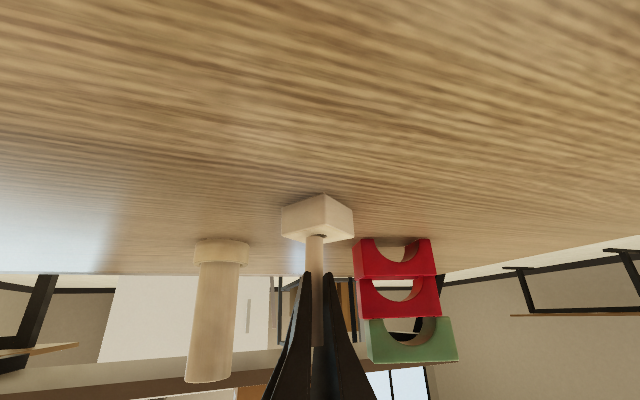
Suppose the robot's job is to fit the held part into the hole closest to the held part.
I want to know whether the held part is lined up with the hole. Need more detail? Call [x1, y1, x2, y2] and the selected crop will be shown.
[250, 220, 370, 340]
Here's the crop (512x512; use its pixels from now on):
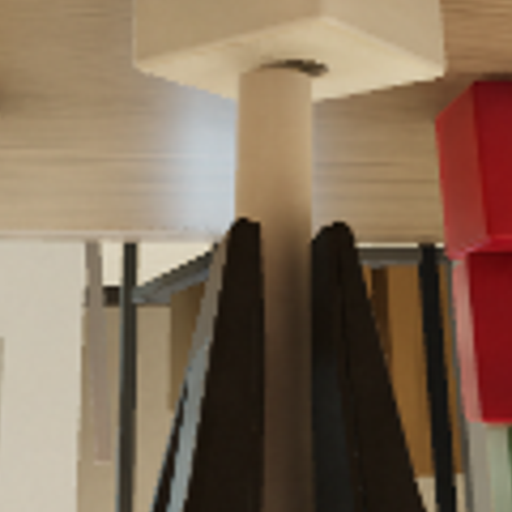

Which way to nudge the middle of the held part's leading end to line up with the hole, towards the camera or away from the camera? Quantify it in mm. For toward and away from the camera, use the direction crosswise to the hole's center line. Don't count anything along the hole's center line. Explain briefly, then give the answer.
Leading end at (274, 77), hole at (290, 72)
Gap along the axis ≈ 2.1 mm
Pushed straight in, it lands at (274, 59)
Its miss has a component of 13.0 px towards the camera
Scale that way ≈ 2.21 px/mm
Offset = 13.0 / 2.21 = 5.9 mm
So: Away, 5.9 mm

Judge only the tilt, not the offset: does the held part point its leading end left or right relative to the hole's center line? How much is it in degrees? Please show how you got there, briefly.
Leading end at (274, 77)
30 mm back along its center line: (272, 343)
If it were straight, that would be at (282, 343)
The difference has a component of 9.6 px left
At about 9.11 px/mm, that's 9.6 / 9.11 = 1.1 mm
Its tail end leans asin(1.1 / 30) = 2° that way, so its leading end points right
So: Right, 2°

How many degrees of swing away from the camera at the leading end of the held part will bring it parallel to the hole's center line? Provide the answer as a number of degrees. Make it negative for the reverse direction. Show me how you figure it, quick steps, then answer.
If it were straight, the held part would be seen about 75° from end-on
It's seen about 75° from end-on
Its tail end leans 75 - 75 = 0°
So: 0

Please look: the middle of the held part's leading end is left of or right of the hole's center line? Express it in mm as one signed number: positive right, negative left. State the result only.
-1.9

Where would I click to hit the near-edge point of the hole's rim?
(290, 61)

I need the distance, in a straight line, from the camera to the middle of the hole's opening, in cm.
14.4 cm

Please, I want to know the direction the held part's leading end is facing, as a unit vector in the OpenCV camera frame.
[0.00, -0.92, 0.39]

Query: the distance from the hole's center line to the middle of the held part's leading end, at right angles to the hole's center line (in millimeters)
6.2 mm
